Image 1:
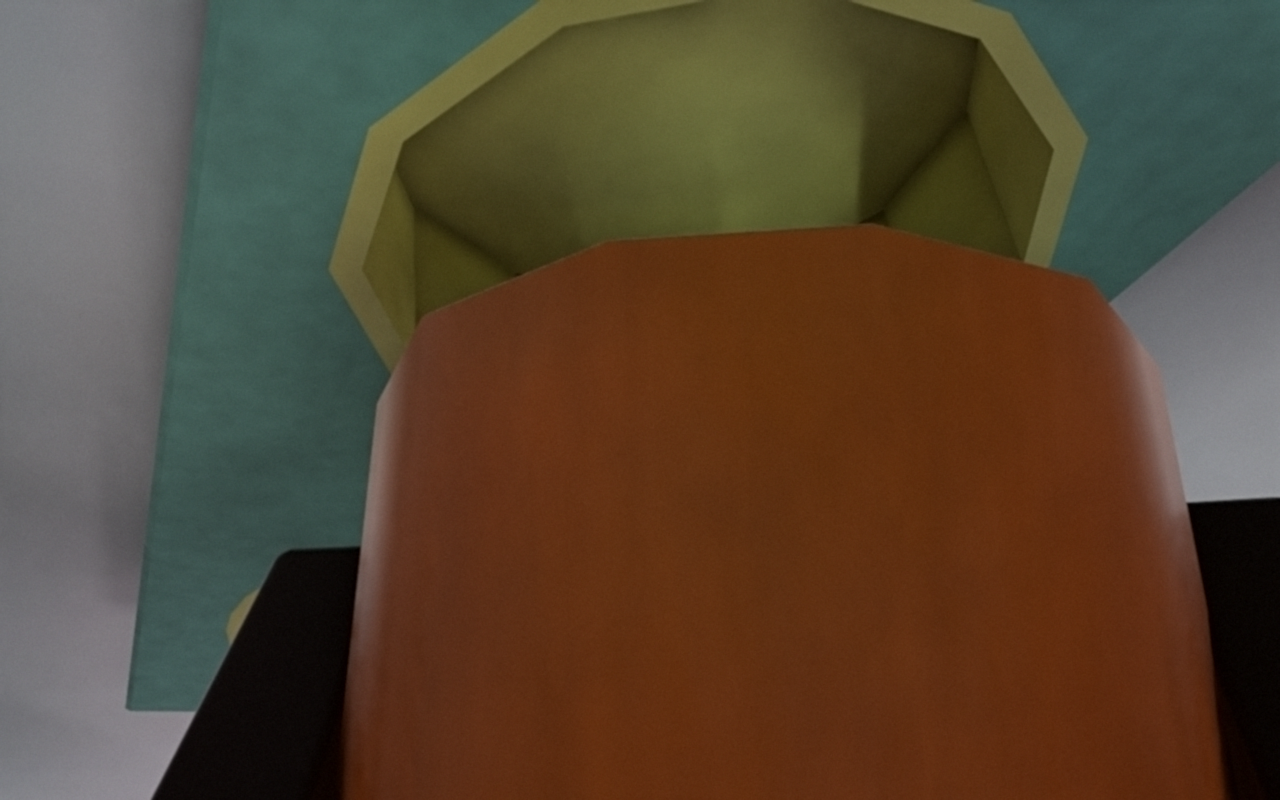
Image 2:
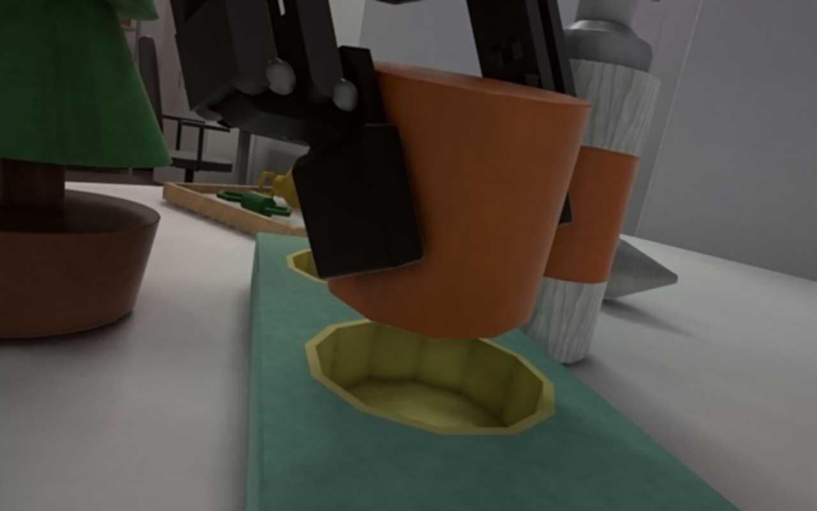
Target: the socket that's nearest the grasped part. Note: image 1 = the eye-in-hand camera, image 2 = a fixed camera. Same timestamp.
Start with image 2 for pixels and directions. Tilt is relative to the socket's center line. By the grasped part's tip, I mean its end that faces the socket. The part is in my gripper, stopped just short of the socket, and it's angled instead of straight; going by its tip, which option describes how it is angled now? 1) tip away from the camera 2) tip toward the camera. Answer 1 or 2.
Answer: 1
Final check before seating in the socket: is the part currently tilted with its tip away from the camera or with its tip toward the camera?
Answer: It is tilted with its tip 10° away from the camera.
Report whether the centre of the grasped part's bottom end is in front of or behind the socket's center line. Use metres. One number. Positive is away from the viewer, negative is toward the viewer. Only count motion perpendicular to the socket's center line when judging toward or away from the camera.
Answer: 0.0039
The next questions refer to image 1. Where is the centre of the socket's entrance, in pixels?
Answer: [709, 267]
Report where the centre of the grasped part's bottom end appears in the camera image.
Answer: [755, 421]
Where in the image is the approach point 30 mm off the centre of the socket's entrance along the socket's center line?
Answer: [787, 689]
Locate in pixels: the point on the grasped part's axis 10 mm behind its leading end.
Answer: [762, 589]
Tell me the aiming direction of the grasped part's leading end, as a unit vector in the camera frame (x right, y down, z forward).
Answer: [0.01, -0.91, 0.40]
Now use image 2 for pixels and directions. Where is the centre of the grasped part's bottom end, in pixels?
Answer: [428, 282]
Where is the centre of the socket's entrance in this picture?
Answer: [430, 364]
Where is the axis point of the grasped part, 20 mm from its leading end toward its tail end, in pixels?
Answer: [446, 189]
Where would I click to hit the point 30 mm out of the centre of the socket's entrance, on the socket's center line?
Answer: [459, 220]
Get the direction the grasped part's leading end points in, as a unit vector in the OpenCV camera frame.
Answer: [-0.16, 0.91, 0.38]
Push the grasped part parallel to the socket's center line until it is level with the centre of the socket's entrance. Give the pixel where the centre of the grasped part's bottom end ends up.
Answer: [414, 353]
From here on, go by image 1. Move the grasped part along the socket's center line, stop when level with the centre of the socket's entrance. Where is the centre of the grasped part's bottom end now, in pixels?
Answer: [716, 216]
